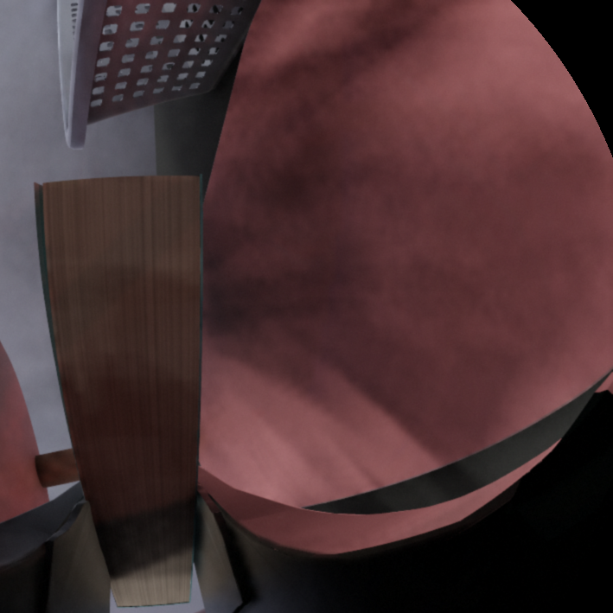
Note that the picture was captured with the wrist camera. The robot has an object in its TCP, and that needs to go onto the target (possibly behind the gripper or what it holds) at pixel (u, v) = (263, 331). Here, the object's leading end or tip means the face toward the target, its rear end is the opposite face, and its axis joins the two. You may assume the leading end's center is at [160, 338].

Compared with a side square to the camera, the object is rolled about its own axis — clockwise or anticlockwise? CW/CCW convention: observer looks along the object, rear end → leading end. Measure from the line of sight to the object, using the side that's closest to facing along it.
Clockwise
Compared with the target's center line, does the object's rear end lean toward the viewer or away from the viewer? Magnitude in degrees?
Away, 11 degrees
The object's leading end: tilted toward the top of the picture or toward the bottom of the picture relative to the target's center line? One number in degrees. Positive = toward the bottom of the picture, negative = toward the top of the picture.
9
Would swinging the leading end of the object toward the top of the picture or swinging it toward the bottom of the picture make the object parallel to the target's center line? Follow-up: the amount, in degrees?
Up, 9 degrees
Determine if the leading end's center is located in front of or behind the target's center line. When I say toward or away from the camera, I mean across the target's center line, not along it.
Behind
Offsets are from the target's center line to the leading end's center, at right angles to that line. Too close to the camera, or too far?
Too far.
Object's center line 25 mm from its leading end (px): [109, 340]
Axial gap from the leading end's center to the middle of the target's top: 50 mm
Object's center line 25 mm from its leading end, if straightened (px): [111, 348]
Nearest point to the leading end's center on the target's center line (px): [171, 352]
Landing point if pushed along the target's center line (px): [246, 320]
